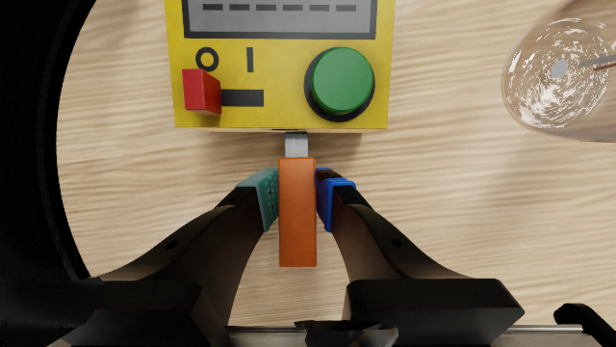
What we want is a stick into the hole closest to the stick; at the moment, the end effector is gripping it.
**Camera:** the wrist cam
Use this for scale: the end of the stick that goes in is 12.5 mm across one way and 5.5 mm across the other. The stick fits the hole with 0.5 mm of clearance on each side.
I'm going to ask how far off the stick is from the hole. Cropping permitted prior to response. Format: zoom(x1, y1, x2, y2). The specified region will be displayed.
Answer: zoom(240, 110, 340, 210)
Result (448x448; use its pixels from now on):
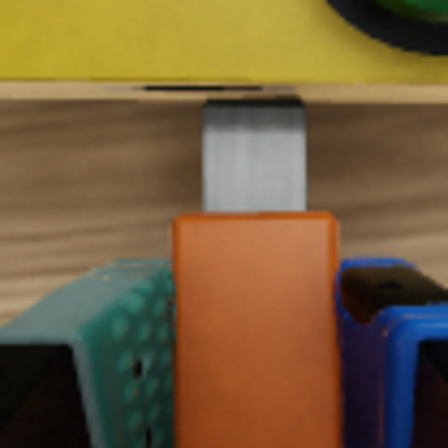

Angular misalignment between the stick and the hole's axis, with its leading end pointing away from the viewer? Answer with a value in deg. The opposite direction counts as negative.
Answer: 9.9

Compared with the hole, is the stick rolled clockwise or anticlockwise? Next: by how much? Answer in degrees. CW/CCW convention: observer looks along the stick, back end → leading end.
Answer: 0.6 degrees anticlockwise
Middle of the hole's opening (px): (199, 89)
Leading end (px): (255, 99)
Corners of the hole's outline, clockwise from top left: (134, 86), (256, 87), (259, 91), (145, 90)
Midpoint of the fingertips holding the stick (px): (263, 296)
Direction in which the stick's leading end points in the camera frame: [-0.01, -1.00, 0.02]
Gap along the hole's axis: 1.4 mm
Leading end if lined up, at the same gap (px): (199, 100)
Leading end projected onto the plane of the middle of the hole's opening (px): (255, 88)
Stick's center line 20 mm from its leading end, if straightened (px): (255, 262)
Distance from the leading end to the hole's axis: 7.5 mm
